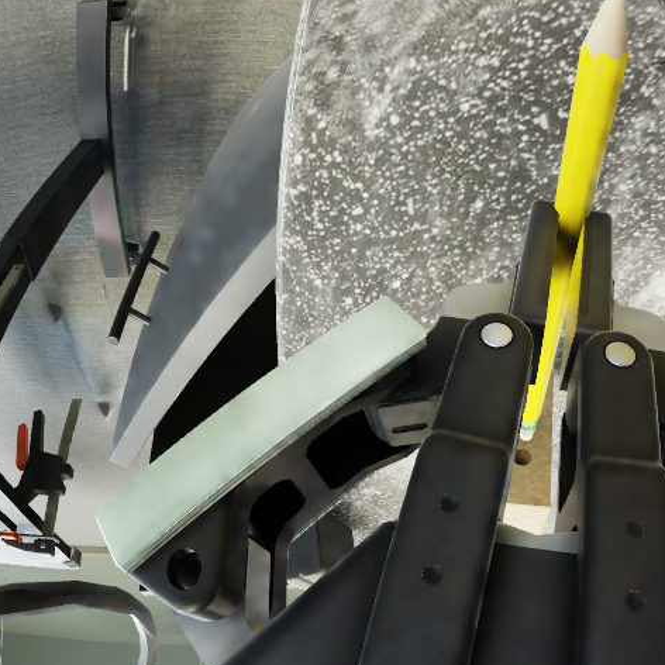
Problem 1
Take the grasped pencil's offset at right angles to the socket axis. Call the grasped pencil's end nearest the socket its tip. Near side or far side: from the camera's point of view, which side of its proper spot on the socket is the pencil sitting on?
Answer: Far side
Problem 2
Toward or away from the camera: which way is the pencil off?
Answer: Away from the camera
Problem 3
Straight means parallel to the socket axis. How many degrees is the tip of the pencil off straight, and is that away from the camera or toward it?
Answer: 11°, away from the camera
